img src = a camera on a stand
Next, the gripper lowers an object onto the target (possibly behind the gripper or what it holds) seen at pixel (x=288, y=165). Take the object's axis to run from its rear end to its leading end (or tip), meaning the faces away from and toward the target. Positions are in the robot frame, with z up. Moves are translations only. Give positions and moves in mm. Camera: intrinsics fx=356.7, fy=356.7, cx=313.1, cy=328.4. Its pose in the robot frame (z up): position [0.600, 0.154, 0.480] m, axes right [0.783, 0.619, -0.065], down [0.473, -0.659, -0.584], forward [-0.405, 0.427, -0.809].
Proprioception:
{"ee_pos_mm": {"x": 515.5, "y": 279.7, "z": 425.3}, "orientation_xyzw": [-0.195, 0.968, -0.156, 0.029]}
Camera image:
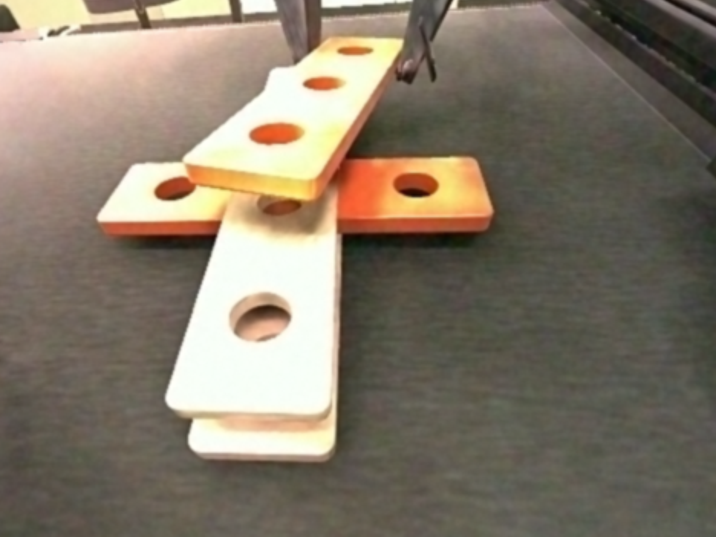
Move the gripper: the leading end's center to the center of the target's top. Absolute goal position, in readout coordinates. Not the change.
{"x": 518.5, "y": 257.4, "z": 417.5}

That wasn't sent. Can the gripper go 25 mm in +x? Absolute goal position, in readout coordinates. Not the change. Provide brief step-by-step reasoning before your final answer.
Now at {"x": 515.5, "y": 279.7, "z": 425.3}
Move by {"x": 25.0, "y": 0.0, "z": 0.0}
x: 515.5 + 25.0 = 540.5
y: 279.7 + 0.0 = 279.7
z: 425.3 + 0.0 = 425.3
=> {"x": 540.5, "y": 279.7, "z": 425.3}
